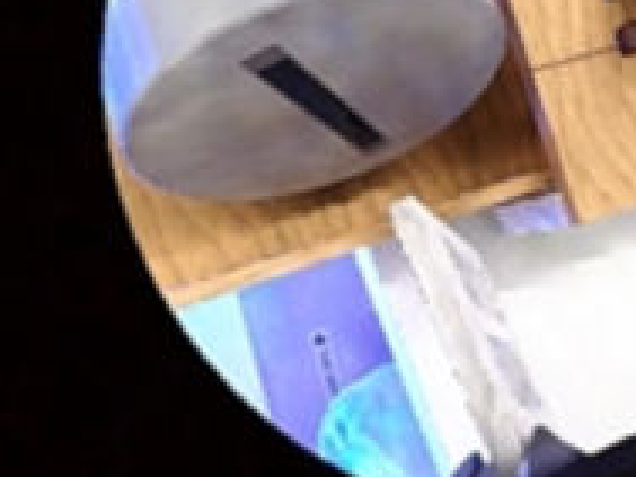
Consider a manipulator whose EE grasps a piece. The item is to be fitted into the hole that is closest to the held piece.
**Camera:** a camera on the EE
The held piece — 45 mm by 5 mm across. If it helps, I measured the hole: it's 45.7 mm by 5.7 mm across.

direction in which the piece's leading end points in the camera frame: [-0.40, -0.83, 0.38]
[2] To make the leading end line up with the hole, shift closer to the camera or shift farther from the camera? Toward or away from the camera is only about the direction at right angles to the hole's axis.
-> closer
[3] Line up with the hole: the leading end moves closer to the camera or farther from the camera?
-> closer
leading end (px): (437, 232)
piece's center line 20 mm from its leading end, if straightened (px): (475, 323)
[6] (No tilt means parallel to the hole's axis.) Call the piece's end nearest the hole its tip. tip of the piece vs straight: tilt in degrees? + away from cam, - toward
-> +6°
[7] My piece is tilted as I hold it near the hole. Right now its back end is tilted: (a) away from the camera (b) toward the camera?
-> b
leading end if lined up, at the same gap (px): (376, 230)
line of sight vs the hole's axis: 63°
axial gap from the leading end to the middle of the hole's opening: 25.5 mm
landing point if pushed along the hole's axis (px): (393, 126)
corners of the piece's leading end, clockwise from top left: (385, 206), (410, 193), (477, 252), (458, 262)
